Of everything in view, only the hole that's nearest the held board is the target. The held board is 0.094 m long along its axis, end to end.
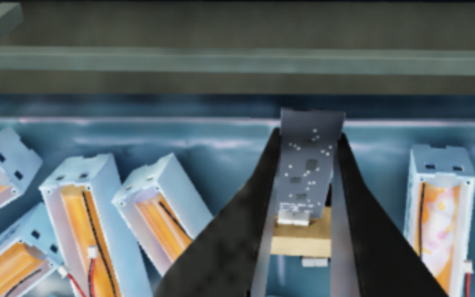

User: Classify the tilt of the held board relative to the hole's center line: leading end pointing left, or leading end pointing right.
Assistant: Left
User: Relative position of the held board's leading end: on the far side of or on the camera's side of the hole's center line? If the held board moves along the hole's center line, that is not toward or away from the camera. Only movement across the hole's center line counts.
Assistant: Camera's side
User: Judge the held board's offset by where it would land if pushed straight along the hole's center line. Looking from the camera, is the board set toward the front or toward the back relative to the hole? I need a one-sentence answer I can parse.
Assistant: It is set toward the front.
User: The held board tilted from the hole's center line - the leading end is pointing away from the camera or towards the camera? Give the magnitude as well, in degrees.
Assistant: Away, 1 deg
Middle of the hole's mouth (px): (294, 222)
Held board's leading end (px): (298, 219)
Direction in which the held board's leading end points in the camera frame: [-0.06, 0.61, 0.79]
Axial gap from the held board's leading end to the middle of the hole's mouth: 13.0 mm
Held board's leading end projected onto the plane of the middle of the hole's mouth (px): (298, 230)
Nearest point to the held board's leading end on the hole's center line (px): (293, 212)
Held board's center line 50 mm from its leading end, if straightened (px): (294, 171)
